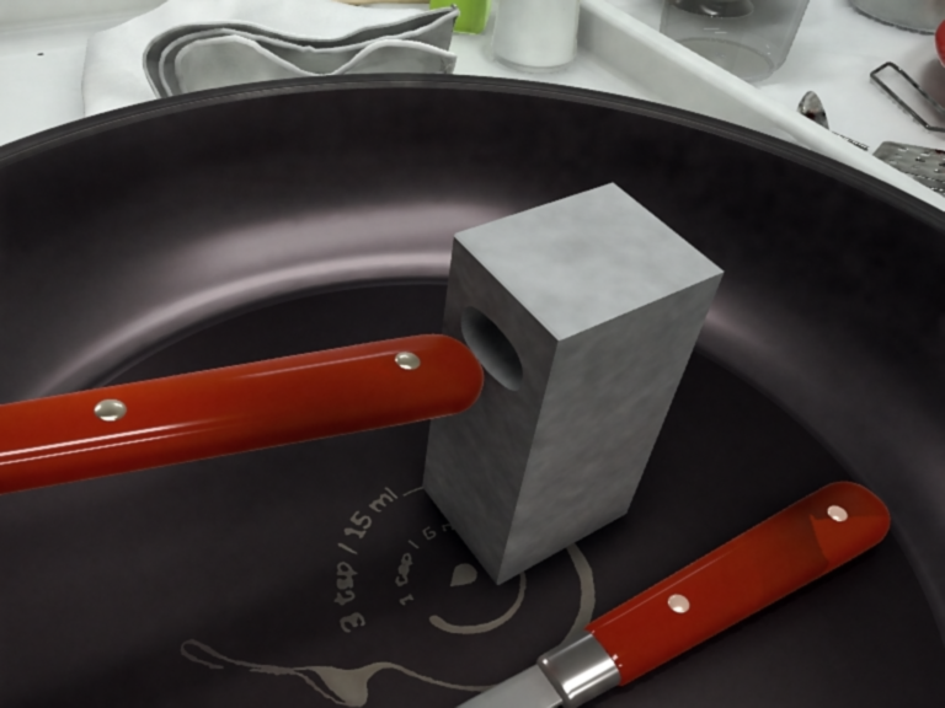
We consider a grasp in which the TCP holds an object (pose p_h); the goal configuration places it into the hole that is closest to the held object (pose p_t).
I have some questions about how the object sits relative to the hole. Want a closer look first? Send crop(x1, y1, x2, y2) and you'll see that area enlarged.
crop(150, 70, 680, 600)
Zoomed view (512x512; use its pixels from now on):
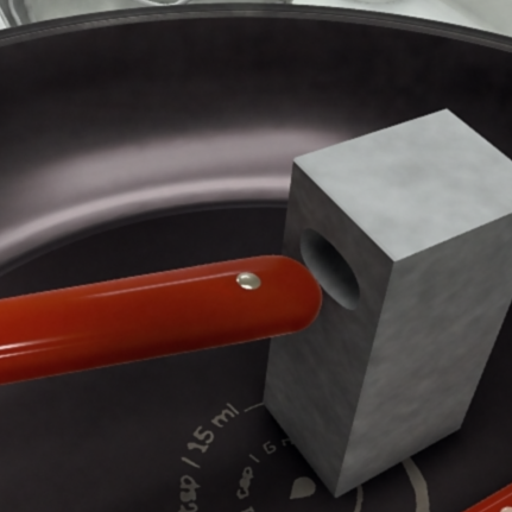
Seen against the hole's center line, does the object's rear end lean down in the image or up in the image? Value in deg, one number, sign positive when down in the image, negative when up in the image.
-10
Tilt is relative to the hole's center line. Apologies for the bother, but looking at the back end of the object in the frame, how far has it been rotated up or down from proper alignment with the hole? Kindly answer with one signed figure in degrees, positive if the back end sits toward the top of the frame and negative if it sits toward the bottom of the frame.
+10°
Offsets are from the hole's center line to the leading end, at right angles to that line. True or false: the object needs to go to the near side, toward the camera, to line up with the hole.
True
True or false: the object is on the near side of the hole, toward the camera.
False
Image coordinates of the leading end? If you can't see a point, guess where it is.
(315, 286)
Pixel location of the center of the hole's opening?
(328, 268)
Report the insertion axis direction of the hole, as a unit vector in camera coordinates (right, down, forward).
[0.82, -0.33, 0.47]
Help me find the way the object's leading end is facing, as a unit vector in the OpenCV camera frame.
[0.86, -0.16, 0.49]
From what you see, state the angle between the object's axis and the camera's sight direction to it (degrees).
61°
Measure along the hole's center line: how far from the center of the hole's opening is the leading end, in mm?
3 mm
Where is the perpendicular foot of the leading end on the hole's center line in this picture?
(317, 272)
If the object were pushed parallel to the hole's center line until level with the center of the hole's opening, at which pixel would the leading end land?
(326, 282)
